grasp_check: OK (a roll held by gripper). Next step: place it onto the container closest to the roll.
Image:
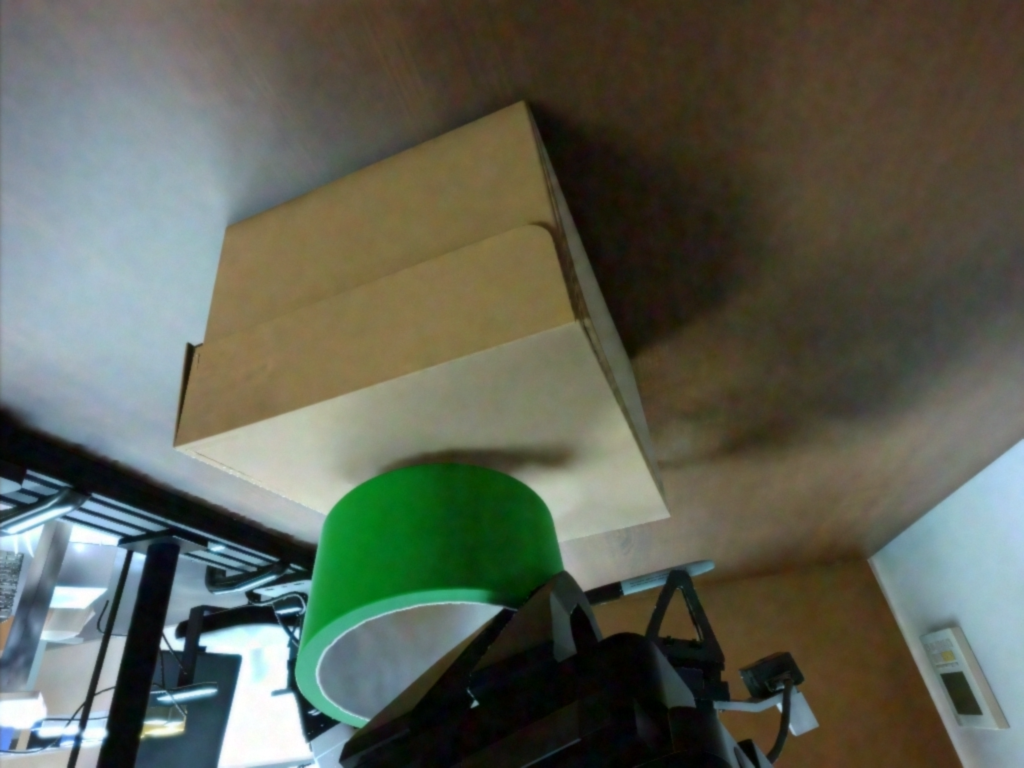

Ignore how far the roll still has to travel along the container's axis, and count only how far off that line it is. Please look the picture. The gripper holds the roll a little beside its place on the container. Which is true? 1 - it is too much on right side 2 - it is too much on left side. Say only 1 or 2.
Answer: 2
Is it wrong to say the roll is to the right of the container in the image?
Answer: Yes
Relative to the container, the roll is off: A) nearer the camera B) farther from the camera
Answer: A
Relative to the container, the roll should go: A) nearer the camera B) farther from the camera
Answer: B
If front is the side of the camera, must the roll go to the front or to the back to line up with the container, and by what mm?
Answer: To the back, 9.3 mm.
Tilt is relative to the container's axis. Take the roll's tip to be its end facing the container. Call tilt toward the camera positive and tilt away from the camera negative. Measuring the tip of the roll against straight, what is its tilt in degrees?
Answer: -21.5°
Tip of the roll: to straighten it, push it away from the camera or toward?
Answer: Toward
